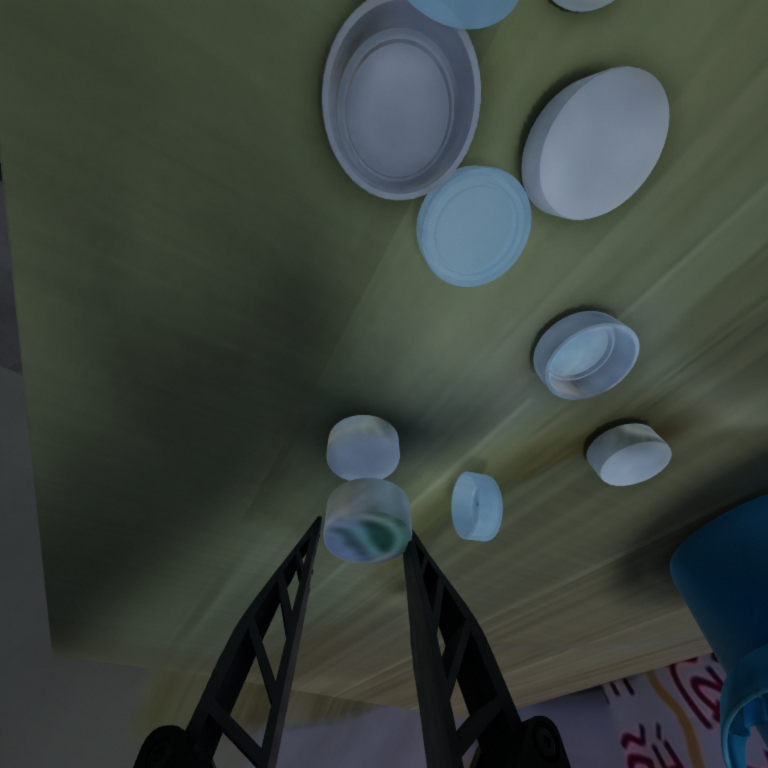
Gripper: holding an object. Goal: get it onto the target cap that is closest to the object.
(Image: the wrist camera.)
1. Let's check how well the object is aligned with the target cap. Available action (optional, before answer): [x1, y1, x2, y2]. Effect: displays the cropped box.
[250, 350, 450, 550]
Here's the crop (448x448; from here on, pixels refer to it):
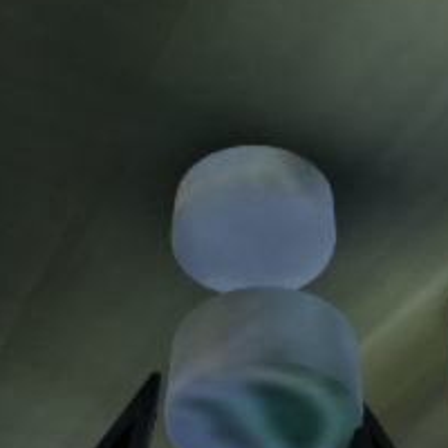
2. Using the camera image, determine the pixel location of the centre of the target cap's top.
[253, 247]
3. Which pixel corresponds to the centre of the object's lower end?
[265, 349]
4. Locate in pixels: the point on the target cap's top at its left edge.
[170, 246]
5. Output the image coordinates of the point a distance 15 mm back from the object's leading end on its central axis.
[264, 427]
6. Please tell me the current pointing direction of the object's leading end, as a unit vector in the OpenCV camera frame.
[-0.03, -0.51, 0.86]
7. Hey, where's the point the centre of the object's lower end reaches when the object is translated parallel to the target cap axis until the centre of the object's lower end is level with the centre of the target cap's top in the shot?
[267, 248]
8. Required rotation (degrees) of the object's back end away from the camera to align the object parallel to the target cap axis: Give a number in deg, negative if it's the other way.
4.0
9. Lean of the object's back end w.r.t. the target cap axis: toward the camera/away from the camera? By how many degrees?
toward, 4.0°
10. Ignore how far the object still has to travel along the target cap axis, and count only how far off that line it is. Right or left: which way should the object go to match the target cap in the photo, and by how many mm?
Left, 2.9 mm
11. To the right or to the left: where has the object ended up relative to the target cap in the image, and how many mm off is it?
To the right, 2.9 mm
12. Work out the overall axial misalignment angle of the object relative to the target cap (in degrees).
4.0°
